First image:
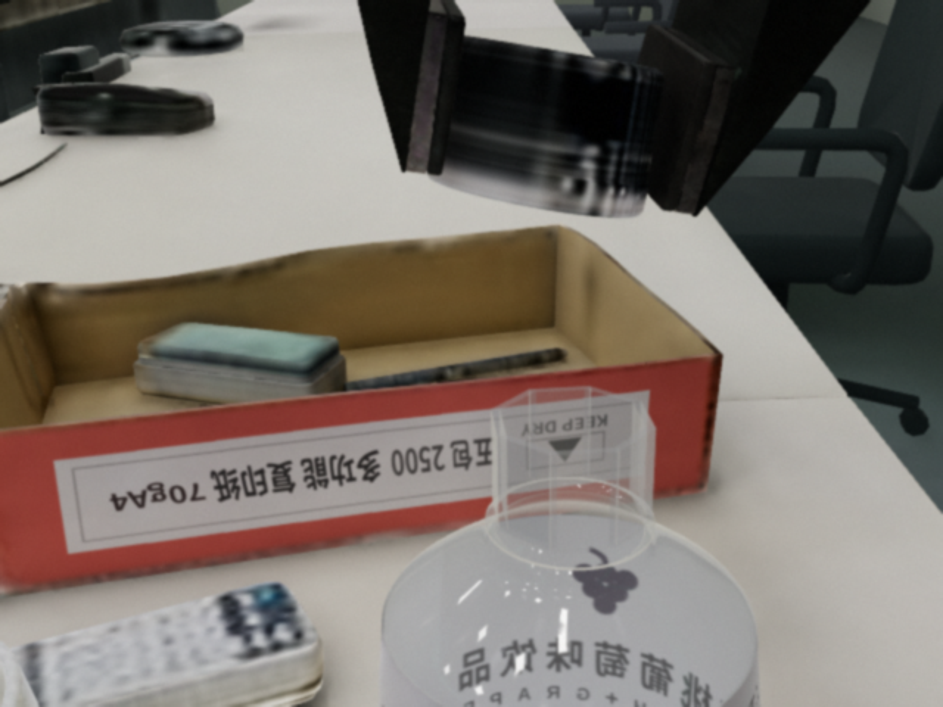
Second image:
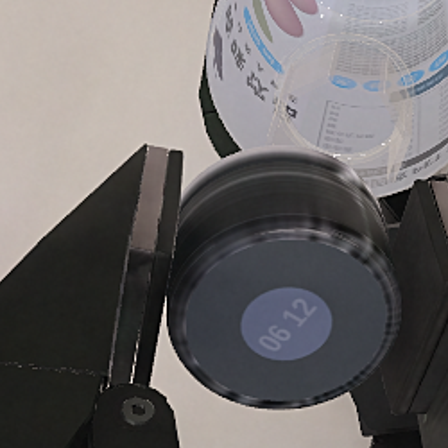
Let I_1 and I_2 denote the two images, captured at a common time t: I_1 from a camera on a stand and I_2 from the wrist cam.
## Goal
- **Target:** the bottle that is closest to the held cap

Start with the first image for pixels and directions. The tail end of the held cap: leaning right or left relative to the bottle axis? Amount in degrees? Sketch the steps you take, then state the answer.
Leading end at [534, 194]
20 mm back along its center line: [560, 53]
If it were straight, that would be at [534, 52]
The difference has a component of 25.8 px right
At about 7.2 px/mm, that's 25.8 / 7.2 = 3.6 mm
Its tail end leans asin(3.6 / 20) = 10° that way, so its leading end points left
Answer: 10° right
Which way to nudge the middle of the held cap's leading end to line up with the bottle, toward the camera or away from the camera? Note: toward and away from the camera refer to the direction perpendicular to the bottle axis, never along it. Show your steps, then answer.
The first image: leading end at [534, 194], bottle at [571, 417]
The second image: leading end at [275, 243], bottle at [337, 142]
Let g be the gap along the axis, d the offset away from the first image's camera, and s the offset to the right in the first image
s ≈ -5.9 mm
In the first image it looks 32.1 mm out along the axis: 0.9 g + 0.43 d + 0.01 s = 32.1
In the second image it looks 16.1 mm out along the axis: 0.47 g - 0.85 d + 0.24 s = 16.1
Solving: g = 36.1 mm, d = -0.7 mm
Answer: Away
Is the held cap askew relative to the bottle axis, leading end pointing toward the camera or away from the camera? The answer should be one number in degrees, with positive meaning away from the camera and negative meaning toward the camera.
-8
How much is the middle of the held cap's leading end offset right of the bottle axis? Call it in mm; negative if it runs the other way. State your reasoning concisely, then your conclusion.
Leading end at [534, 194], bottle at [571, 417]
Gap along the axis ≈ 36.1 mm
Pushed straight on, it lands at [534, 419]
Its miss has a component of 37.5 px left
Scale that way ≈ 6.37 px/mm
Offset = 37.5 / 6.37 = 5.9 mm
Answer: -5.9
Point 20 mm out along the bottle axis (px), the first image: [573, 297]
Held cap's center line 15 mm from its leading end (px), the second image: [284, 302]
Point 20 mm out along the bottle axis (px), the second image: [326, 199]
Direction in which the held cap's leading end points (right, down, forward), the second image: [-0.07, -0.33, 0.94]
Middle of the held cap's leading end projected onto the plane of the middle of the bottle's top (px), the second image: [305, 132]
